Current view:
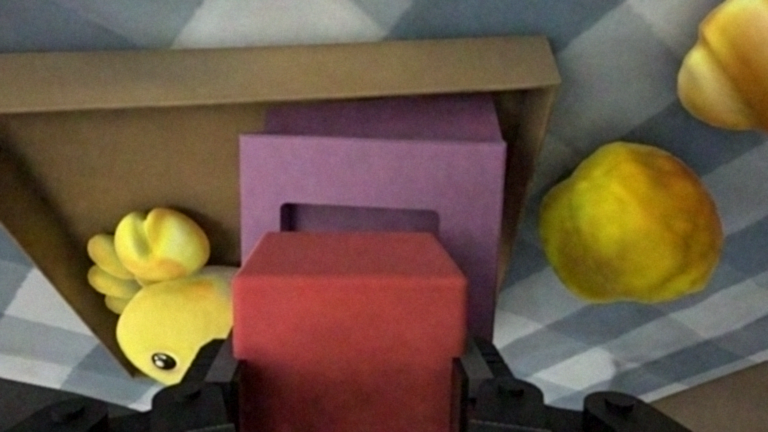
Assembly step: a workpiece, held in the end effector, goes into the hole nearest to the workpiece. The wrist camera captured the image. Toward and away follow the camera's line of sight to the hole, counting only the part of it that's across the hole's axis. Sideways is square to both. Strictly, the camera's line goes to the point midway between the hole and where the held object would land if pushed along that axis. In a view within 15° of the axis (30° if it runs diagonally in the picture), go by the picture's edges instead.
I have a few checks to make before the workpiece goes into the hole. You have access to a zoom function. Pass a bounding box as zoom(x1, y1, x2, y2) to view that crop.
zoom(150, 92, 490, 432)
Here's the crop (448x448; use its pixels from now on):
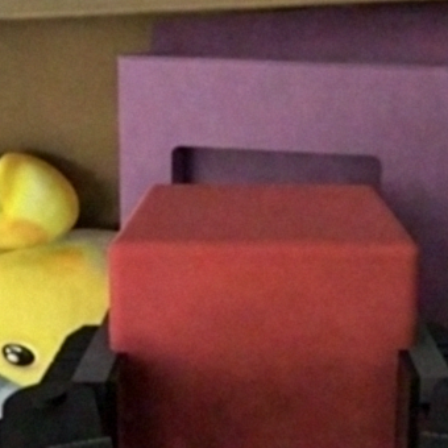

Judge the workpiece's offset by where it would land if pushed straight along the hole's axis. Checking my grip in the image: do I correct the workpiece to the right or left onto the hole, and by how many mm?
Left, 2.1 mm

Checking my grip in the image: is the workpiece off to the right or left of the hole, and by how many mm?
Right, 2.1 mm

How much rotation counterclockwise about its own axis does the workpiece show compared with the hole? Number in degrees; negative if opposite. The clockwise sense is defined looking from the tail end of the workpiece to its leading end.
0

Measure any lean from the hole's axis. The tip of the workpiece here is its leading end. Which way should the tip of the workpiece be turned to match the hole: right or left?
Right

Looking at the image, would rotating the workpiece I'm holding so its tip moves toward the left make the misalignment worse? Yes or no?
Yes

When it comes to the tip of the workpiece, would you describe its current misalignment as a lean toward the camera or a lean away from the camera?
Away

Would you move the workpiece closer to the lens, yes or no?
Yes

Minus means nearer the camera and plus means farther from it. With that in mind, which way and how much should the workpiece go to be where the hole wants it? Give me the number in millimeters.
-3.4 mm
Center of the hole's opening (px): (272,254)
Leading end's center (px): (261,292)
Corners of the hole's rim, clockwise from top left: (170,144), (382,155), (372,362), (171,345)
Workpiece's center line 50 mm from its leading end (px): (263,395)
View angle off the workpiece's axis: 19°
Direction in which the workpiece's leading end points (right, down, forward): [-0.07, -0.18, 0.98]
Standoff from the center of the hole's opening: 15.6 mm
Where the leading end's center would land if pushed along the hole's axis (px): (273,270)
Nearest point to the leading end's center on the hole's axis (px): (260,275)
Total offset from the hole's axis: 4.0 mm
